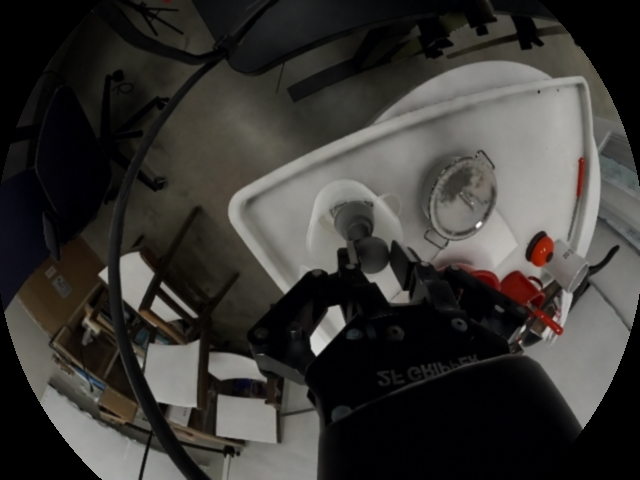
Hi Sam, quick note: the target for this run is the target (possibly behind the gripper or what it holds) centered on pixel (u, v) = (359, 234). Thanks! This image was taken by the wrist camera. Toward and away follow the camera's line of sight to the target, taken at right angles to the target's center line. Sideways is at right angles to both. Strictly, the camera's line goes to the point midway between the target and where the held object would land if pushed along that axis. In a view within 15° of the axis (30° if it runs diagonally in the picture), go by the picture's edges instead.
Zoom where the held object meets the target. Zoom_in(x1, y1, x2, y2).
zoom_in(310, 210, 410, 310)
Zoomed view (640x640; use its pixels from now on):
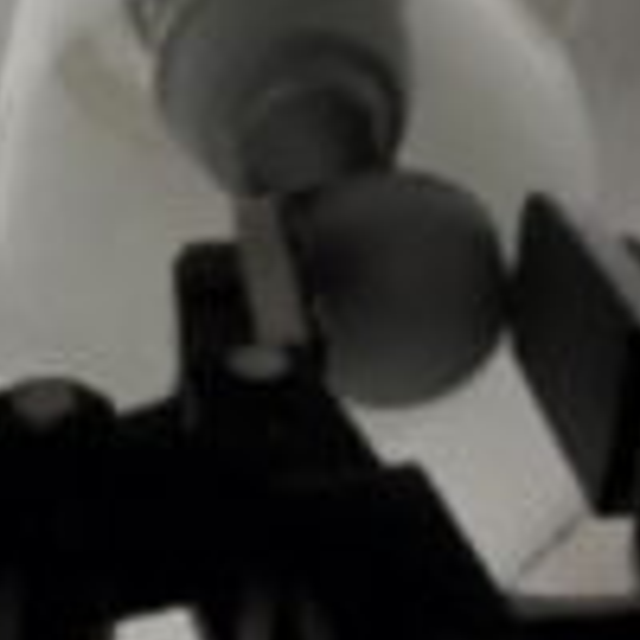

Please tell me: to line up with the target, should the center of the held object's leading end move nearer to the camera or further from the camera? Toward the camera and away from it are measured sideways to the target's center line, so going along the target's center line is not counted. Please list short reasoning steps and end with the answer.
Leading end at (388, 281), target at (314, 154)
Gap along the axis ≈ 25.2 mm
Pushed straight on, it lands at (349, 181)
Its miss has a component of 37.7 px further from the camera
Scale that way ≈ 6.22 px/mm
Offset = 37.7 / 6.22 = 6.1 mm
Final answer: Nearer

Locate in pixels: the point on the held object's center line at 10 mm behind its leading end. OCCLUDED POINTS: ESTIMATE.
(404, 319)

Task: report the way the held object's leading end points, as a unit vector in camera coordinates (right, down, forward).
[0.02, -0.39, 0.92]
